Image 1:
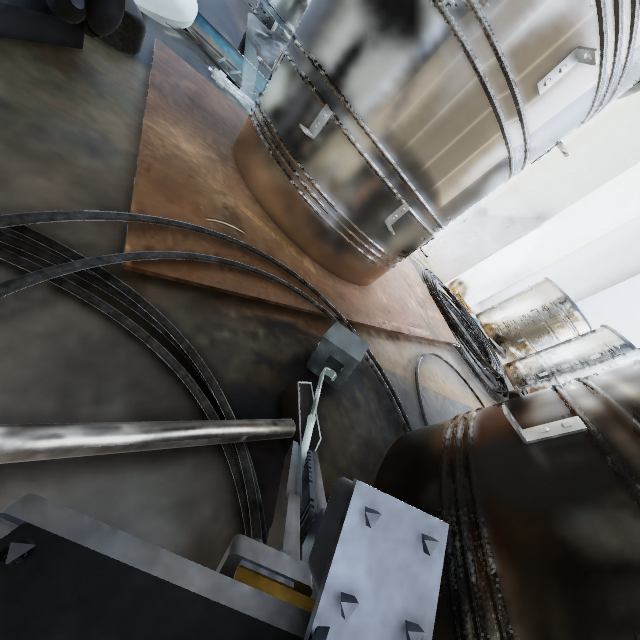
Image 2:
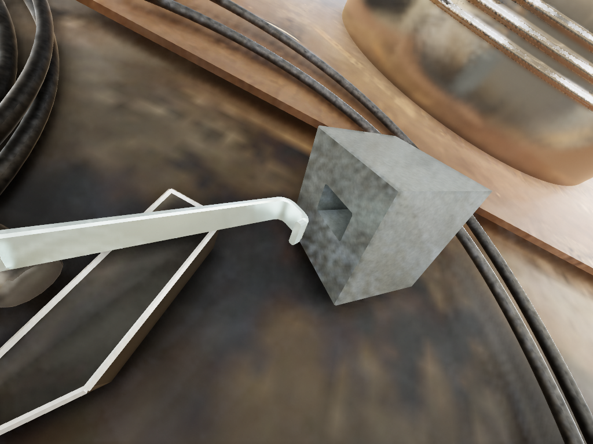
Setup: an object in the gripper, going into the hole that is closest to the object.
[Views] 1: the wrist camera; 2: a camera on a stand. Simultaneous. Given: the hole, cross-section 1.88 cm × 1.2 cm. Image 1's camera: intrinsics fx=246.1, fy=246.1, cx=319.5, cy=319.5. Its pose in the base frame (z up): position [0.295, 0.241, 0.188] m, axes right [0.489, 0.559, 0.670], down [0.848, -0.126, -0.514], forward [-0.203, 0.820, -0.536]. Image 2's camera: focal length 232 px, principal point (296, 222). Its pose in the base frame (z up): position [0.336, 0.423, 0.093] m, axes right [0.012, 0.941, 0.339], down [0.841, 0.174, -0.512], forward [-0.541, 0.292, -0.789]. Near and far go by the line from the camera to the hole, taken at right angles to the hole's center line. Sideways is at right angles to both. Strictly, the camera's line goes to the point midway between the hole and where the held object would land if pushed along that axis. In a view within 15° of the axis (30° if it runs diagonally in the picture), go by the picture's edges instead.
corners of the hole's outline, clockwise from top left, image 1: (329, 354), (344, 365), (339, 372), (325, 362)

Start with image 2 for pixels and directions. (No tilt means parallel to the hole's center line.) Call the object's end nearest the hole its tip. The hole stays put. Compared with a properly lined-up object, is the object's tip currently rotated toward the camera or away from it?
The tip is rotated 14° away from the camera.

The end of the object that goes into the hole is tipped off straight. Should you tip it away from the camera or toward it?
toward
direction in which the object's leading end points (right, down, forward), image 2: [0.76, -0.16, 0.62]
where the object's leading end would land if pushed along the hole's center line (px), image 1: (333, 365)
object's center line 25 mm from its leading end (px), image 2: (225, 232)
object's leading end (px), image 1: (329, 371)
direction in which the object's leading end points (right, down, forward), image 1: [0.16, -0.43, 0.89]
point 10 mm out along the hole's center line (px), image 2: (307, 212)
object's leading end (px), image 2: (297, 217)
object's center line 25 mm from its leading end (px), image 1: (325, 388)
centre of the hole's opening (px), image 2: (332, 211)
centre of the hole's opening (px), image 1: (334, 363)
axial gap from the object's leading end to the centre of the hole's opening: 0.0132 m

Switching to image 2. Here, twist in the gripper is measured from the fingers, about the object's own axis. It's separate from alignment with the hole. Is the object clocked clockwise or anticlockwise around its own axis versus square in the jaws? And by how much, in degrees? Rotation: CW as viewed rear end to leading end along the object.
anticlockwise, 1°
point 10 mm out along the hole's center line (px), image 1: (331, 368)
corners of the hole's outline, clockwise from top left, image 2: (325, 183), (353, 214), (339, 242), (316, 209)
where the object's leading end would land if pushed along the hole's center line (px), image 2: (330, 215)

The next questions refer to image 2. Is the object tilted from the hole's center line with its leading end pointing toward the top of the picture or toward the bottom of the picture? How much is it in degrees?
up, 6°

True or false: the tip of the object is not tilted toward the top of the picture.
False

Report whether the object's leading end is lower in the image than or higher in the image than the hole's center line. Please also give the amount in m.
lower, 0.0015 m

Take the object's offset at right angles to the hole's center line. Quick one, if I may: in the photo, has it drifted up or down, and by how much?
Down, 1.5 mm

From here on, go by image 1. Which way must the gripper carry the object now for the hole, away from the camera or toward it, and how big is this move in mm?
Toward the camera, 1.9 mm.
